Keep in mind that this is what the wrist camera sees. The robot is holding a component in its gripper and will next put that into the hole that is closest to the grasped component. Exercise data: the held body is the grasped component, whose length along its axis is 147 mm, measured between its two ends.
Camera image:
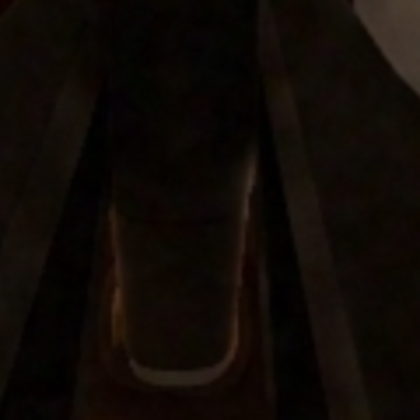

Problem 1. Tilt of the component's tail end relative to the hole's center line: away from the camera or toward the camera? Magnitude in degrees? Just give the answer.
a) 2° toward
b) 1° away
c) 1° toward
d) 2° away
a
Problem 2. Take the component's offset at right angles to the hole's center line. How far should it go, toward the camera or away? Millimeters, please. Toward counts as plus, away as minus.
-4.5 mm
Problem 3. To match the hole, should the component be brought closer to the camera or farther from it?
Farther
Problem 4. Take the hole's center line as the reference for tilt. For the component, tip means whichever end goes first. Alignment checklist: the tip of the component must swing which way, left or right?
left
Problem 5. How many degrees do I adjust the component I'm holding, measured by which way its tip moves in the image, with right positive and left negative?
-5°
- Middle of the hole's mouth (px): (175, 316)
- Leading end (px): (179, 337)
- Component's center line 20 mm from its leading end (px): (180, 200)
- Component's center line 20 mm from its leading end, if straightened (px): (199, 197)
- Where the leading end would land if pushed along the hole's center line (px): (176, 357)
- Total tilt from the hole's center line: 6°
